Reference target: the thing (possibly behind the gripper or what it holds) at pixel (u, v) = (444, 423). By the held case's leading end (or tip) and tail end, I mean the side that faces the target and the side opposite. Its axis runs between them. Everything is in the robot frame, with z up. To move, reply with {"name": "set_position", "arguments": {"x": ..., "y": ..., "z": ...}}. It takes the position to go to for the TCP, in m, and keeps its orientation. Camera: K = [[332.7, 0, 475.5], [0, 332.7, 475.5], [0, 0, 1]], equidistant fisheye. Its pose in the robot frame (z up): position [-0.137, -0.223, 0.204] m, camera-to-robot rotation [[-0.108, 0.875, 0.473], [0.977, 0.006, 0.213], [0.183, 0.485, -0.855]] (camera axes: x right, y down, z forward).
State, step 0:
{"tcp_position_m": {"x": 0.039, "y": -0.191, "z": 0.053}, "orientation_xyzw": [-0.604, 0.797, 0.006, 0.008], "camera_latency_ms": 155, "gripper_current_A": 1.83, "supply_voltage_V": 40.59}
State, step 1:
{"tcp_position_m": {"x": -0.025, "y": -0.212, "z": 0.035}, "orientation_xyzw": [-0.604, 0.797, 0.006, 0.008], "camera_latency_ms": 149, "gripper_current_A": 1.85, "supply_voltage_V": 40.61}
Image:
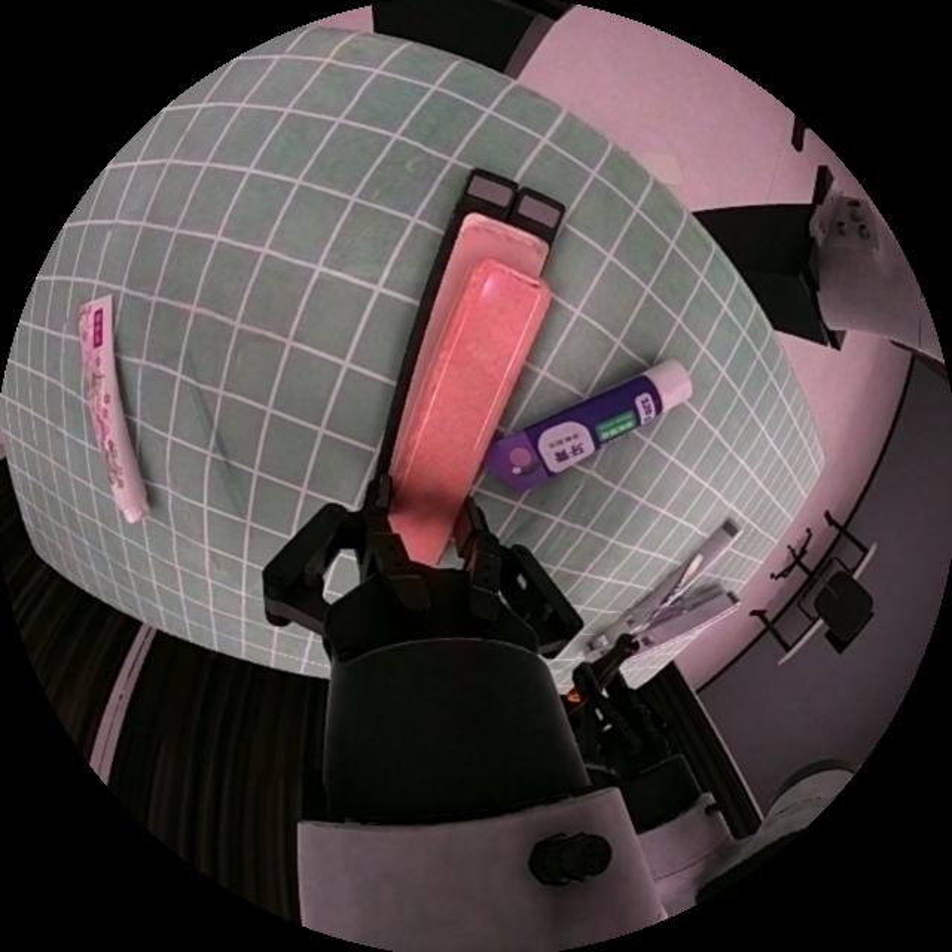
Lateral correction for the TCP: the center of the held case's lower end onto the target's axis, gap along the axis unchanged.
{"name": "set_position", "arguments": {"x": -0.027, "y": -0.213, "z": 0.035}}
